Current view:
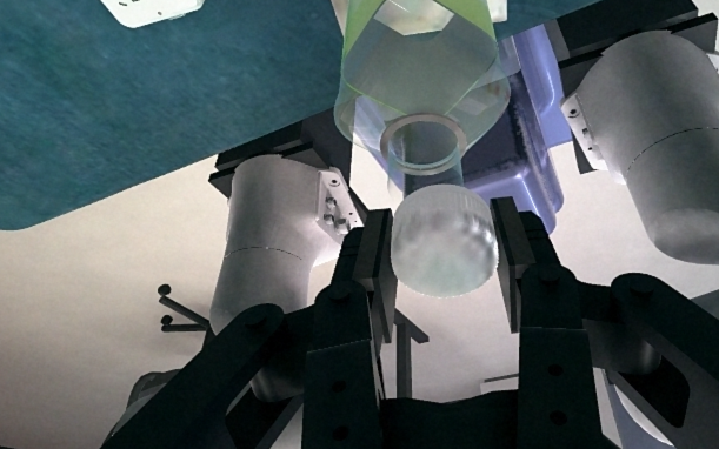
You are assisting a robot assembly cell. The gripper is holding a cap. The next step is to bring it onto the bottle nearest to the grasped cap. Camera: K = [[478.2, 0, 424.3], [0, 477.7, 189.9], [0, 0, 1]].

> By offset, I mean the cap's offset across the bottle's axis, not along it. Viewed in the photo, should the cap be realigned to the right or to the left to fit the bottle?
Left
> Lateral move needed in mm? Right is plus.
-5 mm
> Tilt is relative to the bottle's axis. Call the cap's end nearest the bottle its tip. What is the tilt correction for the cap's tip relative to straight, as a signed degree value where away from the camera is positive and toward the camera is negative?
-16°
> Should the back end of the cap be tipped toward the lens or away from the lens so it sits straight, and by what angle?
Away from the lens, 16°
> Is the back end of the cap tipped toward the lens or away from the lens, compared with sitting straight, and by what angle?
Toward the lens, 16°
